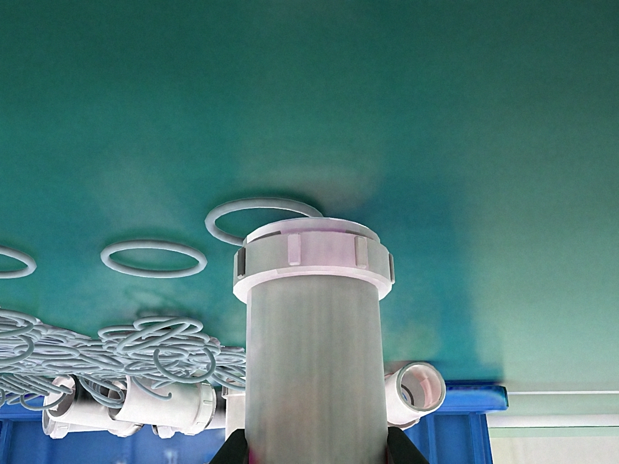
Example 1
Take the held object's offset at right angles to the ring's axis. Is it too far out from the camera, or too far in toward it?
Too far in toward the camera, 2.8 mm.

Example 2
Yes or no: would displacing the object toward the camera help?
No

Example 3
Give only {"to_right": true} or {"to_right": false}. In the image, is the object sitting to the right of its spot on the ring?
{"to_right": true}

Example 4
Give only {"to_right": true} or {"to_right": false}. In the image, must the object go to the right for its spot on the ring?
{"to_right": false}
